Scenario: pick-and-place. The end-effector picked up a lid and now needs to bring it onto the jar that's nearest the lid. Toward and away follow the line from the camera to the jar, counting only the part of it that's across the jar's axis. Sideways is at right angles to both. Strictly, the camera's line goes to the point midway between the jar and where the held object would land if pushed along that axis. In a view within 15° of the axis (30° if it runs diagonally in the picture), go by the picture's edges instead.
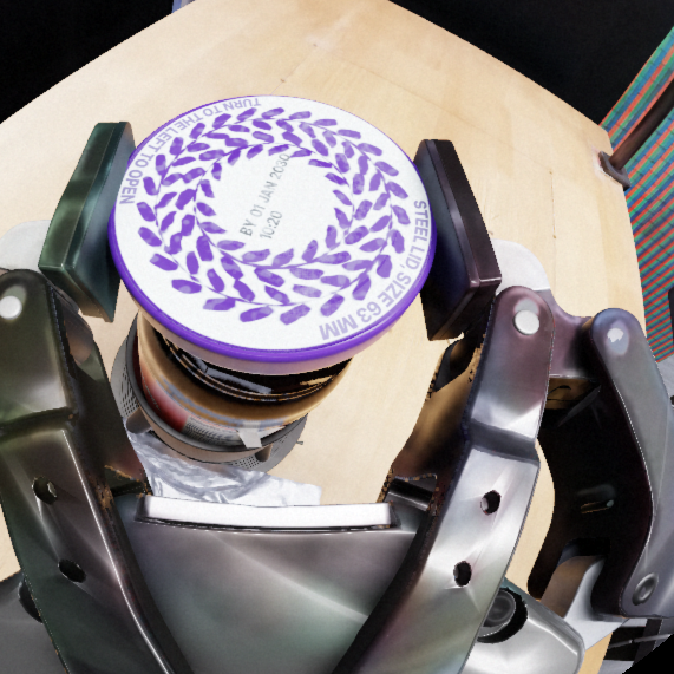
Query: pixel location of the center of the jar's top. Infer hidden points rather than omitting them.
[272, 276]
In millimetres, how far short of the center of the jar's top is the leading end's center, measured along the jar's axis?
24 mm
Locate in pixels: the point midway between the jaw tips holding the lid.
[274, 146]
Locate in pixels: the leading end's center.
[272, 224]
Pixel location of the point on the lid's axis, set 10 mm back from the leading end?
[274, 194]
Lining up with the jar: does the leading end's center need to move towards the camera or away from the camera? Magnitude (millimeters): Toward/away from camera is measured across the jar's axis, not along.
Away, 3 mm
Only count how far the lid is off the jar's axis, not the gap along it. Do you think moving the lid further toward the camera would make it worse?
Yes
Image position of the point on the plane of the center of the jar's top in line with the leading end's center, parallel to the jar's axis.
[249, 276]
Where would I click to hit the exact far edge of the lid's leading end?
[317, 130]
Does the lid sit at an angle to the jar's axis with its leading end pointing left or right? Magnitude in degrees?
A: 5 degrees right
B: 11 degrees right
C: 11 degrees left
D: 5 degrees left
B
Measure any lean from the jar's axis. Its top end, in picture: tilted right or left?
left
